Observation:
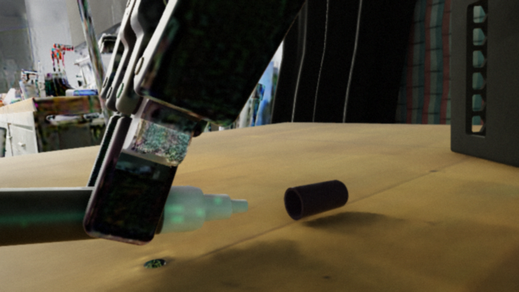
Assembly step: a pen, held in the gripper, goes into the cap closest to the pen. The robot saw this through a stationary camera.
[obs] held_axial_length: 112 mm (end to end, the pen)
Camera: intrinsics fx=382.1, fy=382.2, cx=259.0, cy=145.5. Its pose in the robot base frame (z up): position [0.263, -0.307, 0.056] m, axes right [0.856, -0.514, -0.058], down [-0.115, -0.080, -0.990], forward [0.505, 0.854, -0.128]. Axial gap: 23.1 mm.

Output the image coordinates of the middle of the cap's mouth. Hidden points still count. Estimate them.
(293, 203)
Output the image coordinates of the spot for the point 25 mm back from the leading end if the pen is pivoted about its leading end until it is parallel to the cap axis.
(186, 219)
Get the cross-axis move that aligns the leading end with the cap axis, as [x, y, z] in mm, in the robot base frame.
[0.0, -1.1, -3.5]
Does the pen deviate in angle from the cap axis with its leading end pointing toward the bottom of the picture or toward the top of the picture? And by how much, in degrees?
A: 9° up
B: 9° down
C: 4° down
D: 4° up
B
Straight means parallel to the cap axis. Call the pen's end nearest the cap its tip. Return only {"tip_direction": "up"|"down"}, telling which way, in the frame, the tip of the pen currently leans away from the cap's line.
{"tip_direction": "down"}
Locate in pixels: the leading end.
(245, 205)
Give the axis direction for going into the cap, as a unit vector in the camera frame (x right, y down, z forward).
[0.86, -0.12, 0.50]
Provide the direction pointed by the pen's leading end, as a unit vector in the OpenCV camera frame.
[0.87, 0.04, 0.49]
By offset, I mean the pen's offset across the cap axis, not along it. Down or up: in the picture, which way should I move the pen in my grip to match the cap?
down
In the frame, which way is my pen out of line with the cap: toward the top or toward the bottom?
top
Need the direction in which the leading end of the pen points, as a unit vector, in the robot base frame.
[0.99, -0.03, -0.15]
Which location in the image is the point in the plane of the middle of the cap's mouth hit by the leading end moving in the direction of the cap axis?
(291, 195)
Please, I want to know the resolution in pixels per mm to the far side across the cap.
1.3
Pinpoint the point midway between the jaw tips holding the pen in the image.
(114, 229)
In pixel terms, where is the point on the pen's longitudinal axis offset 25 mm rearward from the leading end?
(186, 208)
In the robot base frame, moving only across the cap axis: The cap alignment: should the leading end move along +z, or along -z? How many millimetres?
3.5 mm -z
